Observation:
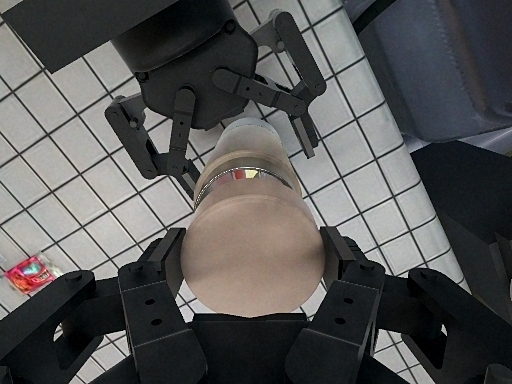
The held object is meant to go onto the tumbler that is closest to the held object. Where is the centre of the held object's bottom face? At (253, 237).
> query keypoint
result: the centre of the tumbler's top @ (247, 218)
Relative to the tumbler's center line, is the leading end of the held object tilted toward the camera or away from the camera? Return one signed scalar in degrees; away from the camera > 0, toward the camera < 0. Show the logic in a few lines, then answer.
If it were straight, the held object would be seen about 28° from end-on
It's seen about 28° from end-on
Its tail end leans 28 - 28 = 0°
Final answer: 0
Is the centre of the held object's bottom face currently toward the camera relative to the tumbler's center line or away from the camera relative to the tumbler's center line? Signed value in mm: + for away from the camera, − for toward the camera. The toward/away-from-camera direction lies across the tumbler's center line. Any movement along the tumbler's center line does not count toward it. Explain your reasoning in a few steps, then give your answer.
Leading end at (253, 237), tumbler at (247, 218)
Gap along the axis ≈ 7.8 mm
Pushed straight on, it lands at (253, 230)
Its miss has a component of 11.7 px away from the camera
Scale that way ≈ 1.72 px/mm
Offset = 11.7 / 1.72 = 6.8 mm
Final answer: 6.8
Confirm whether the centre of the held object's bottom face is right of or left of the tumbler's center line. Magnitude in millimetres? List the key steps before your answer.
Leading end at (253, 237), tumbler at (247, 218)
Gap along the axis ≈ 7.8 mm
Pushed straight on, it lands at (253, 230)
Its miss has a component of 6.0 px right
Scale that way ≈ 1.9 px/mm
Offset = 6.0 / 1.9 = 3.2 mm
Final answer: right, 3.2 mm
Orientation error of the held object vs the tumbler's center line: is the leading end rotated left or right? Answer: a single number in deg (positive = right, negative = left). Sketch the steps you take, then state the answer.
Leading end at (253, 237)
20 mm back along its center line: (252, 258)
If it were straight, that would be at (253, 258)
The difference has a component of 0.4 px left
At about 2.23 px/mm, that's 0.4 / 2.23 = 0.2 mm
Its tail end leans asin(0.2 / 20) = 1° that way, so its leading end points right
Final answer: 1
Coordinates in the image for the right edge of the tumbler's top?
(301, 219)
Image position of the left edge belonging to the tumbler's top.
(192, 217)
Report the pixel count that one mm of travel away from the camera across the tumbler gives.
1.7
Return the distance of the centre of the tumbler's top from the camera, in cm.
17.0 cm
